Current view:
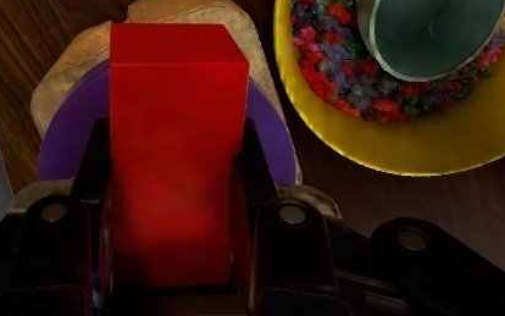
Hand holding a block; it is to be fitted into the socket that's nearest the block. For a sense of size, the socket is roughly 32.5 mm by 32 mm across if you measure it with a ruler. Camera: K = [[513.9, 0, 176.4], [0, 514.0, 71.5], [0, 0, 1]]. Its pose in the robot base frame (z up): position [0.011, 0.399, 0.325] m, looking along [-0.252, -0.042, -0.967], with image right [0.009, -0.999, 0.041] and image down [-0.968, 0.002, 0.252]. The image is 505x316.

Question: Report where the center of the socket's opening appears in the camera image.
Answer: [173, 256]

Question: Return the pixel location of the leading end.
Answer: [166, 248]

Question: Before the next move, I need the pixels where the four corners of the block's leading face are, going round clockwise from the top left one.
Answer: [112, 217], [210, 213], [229, 285], [112, 291]

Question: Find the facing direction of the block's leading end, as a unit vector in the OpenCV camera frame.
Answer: [-0.04, 0.93, 0.37]

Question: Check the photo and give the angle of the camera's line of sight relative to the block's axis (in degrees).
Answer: 49°

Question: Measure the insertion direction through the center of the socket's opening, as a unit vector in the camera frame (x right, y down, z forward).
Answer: [-0.01, 0.97, 0.25]

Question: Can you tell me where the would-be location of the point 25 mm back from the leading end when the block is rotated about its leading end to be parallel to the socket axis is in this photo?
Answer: [166, 163]

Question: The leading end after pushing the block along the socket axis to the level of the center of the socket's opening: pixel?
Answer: [166, 256]

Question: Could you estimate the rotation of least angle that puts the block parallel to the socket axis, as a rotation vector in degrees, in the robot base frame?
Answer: [0, 7, 1]

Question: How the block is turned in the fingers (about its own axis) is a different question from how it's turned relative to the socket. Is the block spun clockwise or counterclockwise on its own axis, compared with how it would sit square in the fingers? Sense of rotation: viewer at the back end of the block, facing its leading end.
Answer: Counterclockwise

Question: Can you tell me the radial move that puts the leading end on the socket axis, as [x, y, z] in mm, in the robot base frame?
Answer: [0.0, -2.0, 0.1]

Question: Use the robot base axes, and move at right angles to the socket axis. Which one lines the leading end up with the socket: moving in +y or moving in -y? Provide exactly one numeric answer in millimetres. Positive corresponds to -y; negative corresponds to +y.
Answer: +2

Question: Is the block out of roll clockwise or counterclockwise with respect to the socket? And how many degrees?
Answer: Counterclockwise, 4°

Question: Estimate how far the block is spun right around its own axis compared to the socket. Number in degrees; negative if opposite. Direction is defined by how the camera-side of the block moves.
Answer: +4

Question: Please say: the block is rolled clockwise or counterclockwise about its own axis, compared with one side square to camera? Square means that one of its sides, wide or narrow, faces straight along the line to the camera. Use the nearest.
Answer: Counterclockwise

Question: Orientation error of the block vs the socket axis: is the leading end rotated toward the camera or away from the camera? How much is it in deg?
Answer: Away, 7°

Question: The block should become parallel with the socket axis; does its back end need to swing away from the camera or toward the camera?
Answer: Away

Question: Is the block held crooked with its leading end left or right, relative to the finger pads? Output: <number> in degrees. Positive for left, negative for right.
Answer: +1

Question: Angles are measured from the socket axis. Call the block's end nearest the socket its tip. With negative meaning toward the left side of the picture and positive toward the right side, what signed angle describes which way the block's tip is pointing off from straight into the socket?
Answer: -2°

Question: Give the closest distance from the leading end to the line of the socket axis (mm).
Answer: 2 mm
